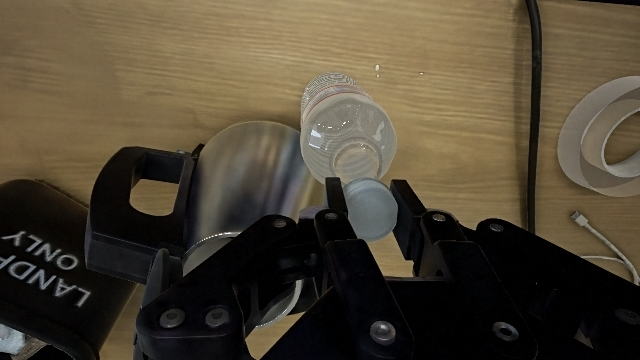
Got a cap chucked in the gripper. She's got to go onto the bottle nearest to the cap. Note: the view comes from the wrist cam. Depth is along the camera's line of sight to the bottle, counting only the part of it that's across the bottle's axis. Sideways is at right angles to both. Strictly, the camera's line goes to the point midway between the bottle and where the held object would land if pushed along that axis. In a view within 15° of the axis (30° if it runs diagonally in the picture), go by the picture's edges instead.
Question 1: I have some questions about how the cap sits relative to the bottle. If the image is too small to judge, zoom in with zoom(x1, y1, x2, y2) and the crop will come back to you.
zoom(280, 90, 420, 230)
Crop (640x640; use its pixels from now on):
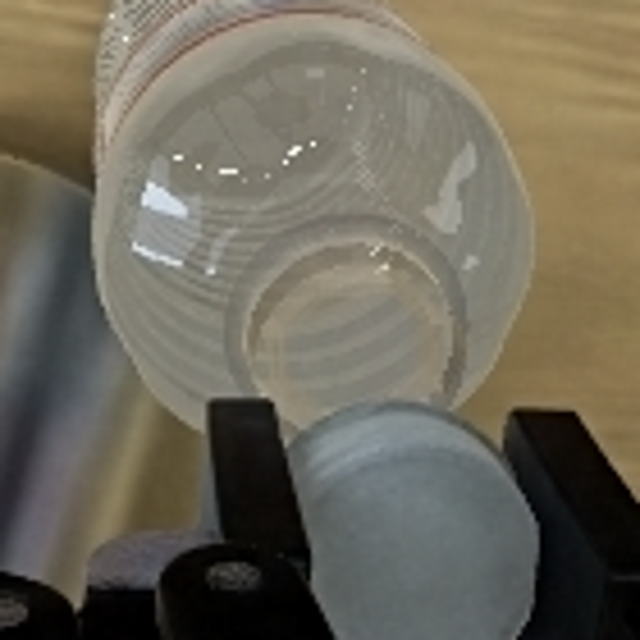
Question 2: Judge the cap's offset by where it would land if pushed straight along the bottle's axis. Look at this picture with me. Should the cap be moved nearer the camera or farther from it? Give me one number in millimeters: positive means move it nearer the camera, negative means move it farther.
+6.6 mm
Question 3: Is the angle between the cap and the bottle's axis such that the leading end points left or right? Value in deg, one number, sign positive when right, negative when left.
-4
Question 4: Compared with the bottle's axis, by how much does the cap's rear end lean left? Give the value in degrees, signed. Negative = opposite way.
-4
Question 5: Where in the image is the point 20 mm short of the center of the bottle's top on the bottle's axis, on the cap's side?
[387, 435]
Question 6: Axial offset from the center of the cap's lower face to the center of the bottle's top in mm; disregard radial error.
28.4 mm
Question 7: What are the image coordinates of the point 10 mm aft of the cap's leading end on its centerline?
[405, 566]
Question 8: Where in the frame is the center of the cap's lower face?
[387, 534]
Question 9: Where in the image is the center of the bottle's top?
[359, 366]
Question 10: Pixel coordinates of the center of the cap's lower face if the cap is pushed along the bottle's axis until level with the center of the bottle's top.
[348, 424]
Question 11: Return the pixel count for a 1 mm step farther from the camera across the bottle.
7.8
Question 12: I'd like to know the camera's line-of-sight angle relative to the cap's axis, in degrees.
21°
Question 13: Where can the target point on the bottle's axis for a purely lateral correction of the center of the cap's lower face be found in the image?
[400, 468]
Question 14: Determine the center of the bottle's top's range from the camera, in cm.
19.2 cm
